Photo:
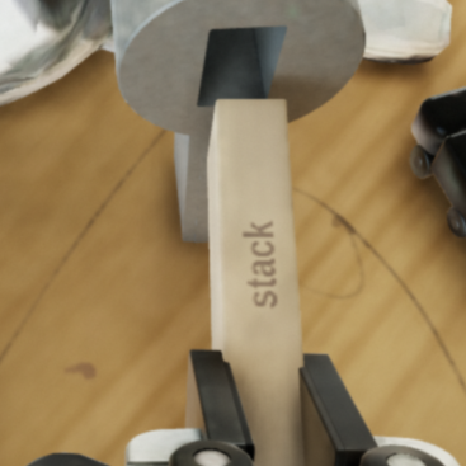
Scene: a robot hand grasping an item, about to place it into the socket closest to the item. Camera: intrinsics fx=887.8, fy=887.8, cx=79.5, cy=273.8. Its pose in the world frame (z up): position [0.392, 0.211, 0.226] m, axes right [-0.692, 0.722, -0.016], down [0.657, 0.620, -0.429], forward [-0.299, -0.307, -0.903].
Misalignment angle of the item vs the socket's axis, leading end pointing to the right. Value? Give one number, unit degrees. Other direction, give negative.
5

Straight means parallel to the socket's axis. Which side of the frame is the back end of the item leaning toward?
Left

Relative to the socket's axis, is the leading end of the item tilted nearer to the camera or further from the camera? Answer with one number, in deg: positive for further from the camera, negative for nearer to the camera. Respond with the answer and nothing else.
-1

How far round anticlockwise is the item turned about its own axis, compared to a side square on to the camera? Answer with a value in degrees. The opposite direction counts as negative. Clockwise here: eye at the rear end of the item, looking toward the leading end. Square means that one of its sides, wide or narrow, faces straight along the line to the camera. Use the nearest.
-8

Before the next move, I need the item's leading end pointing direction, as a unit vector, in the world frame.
[-0.74, -0.67, 0.04]

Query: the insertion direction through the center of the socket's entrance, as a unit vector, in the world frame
[-0.69, -0.72, 0.00]

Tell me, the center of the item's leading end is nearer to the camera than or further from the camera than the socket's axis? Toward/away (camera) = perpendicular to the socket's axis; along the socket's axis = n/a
Further

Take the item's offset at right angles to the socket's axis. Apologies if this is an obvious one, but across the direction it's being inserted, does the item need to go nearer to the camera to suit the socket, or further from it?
nearer

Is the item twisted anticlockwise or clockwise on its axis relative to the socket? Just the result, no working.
Anticlockwise

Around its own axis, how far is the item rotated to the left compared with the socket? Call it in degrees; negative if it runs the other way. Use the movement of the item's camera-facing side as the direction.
2
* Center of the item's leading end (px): (244,129)
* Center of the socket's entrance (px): (239,68)
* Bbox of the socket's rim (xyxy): [196, 25, 287, 106]
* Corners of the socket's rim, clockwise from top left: (209,29), (287,25), (265,103), (196,106)
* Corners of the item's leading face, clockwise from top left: (215,97), (286,97), (269,158), (206,158)
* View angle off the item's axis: 58°
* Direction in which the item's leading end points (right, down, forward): [0.03, -0.92, 0.39]
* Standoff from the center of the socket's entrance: 7 mm
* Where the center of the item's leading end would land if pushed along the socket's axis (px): (240,103)
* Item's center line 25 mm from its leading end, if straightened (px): (259,232)
